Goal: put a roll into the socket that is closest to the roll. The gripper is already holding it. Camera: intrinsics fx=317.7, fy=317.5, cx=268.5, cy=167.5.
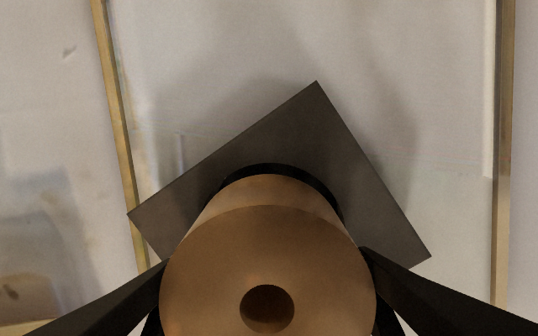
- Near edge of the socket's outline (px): (285, 164)
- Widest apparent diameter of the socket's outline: 147 px
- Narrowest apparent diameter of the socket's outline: 138 px
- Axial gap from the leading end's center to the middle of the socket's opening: 0.0042 m
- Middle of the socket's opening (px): (271, 235)
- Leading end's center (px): (268, 246)
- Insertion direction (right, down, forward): [0.08, -0.17, 0.98]
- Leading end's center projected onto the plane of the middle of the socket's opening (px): (269, 242)
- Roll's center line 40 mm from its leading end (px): (267, 295)

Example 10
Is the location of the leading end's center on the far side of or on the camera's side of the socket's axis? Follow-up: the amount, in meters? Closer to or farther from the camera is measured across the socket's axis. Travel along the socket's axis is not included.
Far side, 0.0038 m

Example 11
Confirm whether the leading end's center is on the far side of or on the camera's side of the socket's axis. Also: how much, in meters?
Far side, 0.0038 m
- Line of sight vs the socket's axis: 22 deg

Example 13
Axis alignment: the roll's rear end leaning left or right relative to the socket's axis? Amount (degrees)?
Right, 4 deg

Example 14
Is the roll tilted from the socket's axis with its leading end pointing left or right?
Left
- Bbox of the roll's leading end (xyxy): [194, 173, 342, 313]
